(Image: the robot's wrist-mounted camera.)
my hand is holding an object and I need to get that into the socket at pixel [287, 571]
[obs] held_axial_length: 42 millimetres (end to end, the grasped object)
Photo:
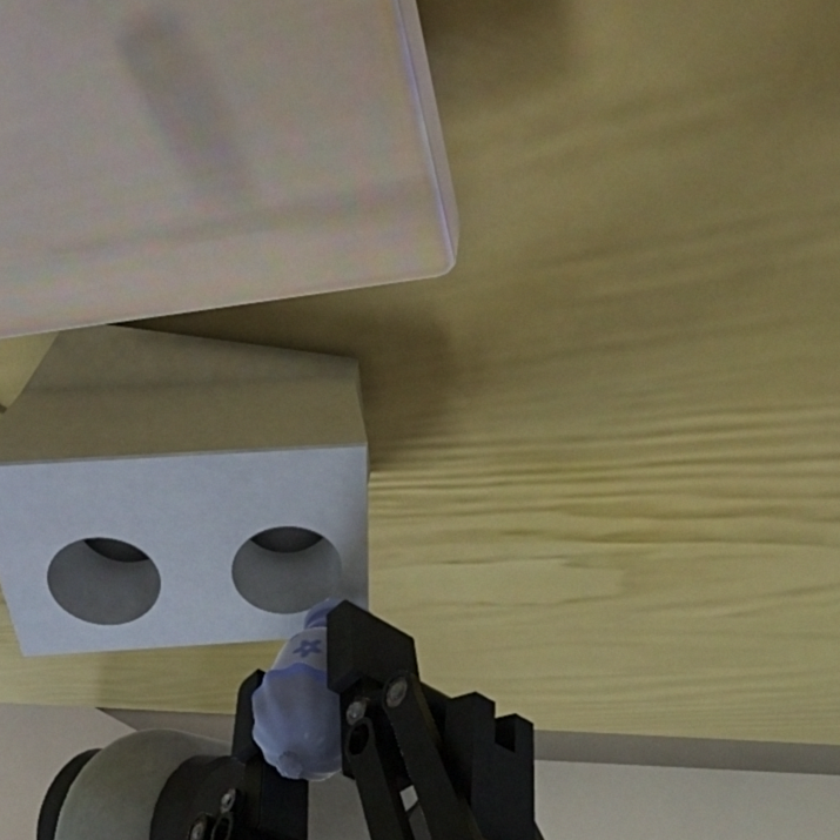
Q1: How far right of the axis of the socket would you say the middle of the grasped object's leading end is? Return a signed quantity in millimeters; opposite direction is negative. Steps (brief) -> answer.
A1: Leading end at [344, 634], socket at [287, 571]
Gap along the axis ≈ 11.7 mm
Pushed straight in, it lands at [340, 601]
Its miss has a component of 52.2 px right
Scale that way ≈ 4.08 px/mm
Offset = 52.2 / 4.08 = 12.8 mm
=> 12.8
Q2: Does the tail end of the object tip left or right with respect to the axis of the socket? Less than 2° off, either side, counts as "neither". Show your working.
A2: Leading end at [344, 634]
30 mm back along its center line: [305, 725]
If it were straight, that would be at [355, 743]
The difference has a component of 48.9 px left
At about 5.1 px/mm, that's 48.9 / 5.1 = 9.6 mm
Its tail end leans asin(9.6 / 30) = 19° that way, so its leading end points right
=> left
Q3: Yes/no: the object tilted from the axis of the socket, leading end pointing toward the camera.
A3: no
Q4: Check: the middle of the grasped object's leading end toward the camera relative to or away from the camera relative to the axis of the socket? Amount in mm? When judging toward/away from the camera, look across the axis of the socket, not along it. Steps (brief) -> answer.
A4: Leading end at [344, 634], socket at [287, 571]
Gap along the axis ≈ 11.7 mm
Pushed straight in, it lands at [340, 601]
Its miss has a component of 32.8 px away from the camera
Scale that way ≈ 3.21 px/mm
Offset = 32.8 / 3.21 = 10.2 mm
=> away, 10.2 mm
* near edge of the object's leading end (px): [344, 598]
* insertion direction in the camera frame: [-0.06, -0.47, 0.88]
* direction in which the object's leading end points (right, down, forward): [0.26, -0.35, 0.90]
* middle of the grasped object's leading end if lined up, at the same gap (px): [287, 604]
